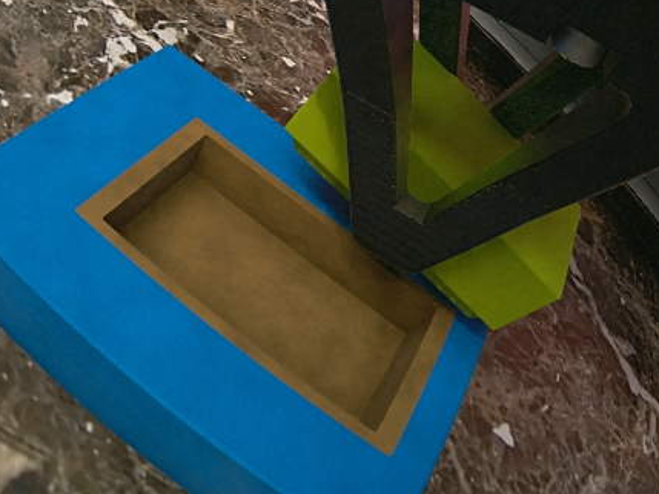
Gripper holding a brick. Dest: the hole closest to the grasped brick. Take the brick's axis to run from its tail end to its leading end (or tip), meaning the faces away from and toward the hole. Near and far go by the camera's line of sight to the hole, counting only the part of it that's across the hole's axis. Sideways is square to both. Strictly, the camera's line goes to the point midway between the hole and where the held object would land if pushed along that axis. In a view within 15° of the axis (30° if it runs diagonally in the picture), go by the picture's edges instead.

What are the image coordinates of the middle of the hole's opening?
(282, 271)
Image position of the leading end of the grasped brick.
(407, 203)
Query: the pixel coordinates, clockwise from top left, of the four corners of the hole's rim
(101, 218), (206, 134), (437, 307), (376, 433)
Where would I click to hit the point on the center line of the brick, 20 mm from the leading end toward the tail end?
(464, 157)
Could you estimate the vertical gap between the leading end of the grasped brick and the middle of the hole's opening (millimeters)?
10.4 mm
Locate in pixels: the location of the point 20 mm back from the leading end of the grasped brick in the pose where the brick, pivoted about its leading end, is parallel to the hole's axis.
(454, 146)
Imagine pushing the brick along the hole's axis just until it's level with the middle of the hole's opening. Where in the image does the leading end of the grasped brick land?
(385, 228)
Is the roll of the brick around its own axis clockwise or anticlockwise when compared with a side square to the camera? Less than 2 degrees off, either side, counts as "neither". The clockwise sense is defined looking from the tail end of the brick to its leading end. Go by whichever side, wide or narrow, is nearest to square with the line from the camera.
Anticlockwise
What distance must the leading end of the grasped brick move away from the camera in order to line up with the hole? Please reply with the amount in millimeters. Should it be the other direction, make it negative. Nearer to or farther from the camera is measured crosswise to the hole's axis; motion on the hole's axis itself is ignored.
-29.9
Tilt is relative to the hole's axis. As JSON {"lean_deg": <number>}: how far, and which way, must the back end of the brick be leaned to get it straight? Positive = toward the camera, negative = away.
{"lean_deg": -2}
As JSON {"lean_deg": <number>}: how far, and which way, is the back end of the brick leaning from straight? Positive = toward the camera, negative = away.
{"lean_deg": 2}
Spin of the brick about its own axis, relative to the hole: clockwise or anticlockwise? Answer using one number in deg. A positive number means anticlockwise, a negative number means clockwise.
-1
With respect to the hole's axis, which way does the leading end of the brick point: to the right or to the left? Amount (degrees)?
Left, 9 degrees
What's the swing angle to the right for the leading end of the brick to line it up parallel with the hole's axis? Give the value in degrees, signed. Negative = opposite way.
9
